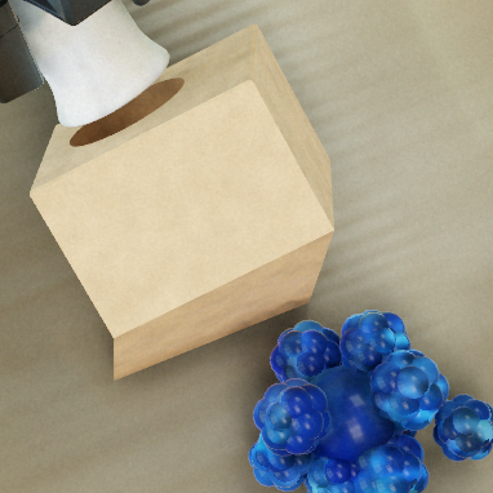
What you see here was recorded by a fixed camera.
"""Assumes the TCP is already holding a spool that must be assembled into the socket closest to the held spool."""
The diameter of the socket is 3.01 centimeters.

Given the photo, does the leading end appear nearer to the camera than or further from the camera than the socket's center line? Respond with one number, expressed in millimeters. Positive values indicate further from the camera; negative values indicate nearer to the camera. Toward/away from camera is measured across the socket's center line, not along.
+2

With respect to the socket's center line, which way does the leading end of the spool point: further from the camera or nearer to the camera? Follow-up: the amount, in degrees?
Further, 4.9°

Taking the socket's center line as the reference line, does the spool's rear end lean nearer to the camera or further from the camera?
Nearer

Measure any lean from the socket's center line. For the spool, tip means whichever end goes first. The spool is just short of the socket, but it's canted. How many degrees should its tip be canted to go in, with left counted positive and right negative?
+3.4°

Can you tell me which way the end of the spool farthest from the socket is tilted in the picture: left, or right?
Left

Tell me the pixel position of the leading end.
(115, 89)

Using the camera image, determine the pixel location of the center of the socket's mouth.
(126, 111)

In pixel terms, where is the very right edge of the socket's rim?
(183, 79)

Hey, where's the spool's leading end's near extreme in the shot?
(124, 105)

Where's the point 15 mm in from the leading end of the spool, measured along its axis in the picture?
(80, 36)

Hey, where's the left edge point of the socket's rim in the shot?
(69, 144)

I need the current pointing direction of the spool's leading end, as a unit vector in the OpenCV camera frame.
[0.51, 0.79, 0.33]

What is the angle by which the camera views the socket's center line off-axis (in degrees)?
78.2°

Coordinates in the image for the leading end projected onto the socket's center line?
(115, 91)

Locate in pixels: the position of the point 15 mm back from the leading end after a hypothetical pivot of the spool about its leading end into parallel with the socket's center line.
(83, 33)

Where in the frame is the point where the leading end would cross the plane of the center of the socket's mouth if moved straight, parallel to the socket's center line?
(127, 109)

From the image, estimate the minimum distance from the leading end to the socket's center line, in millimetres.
2 mm
